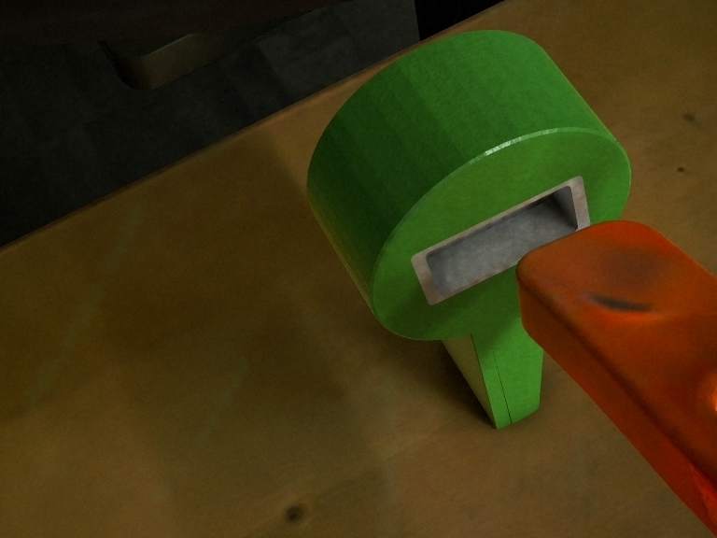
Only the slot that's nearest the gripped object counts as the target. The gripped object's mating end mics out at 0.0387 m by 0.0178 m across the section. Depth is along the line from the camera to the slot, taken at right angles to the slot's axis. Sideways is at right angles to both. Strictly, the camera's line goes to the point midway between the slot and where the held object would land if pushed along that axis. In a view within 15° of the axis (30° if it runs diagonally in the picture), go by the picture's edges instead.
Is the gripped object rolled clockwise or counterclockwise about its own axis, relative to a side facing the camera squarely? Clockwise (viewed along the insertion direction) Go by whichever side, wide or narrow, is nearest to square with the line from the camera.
clockwise
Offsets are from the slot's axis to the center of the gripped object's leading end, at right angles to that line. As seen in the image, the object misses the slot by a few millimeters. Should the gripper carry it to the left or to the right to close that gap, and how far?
To the left, 9.8 mm
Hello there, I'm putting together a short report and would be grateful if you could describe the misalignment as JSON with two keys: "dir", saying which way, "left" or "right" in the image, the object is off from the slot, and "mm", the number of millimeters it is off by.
{"dir": "right", "mm": 9.8}
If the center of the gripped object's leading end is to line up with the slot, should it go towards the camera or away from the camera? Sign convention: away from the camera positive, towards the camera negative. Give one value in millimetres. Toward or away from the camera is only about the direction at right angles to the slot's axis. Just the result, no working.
3.5
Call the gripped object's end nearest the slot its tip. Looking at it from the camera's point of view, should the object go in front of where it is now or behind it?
behind
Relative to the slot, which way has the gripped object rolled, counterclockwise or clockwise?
clockwise
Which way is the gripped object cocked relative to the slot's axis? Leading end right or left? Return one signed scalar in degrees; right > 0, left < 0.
-8
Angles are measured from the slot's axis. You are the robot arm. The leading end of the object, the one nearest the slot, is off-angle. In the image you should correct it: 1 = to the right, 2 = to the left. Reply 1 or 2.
1
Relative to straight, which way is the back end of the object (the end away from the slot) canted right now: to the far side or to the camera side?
Camera side
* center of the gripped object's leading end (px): (567, 260)
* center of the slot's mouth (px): (503, 241)
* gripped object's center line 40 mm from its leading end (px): (672, 359)
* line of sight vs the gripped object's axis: 50°
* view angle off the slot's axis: 59°
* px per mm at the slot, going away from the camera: 2.1
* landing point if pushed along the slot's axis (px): (532, 212)
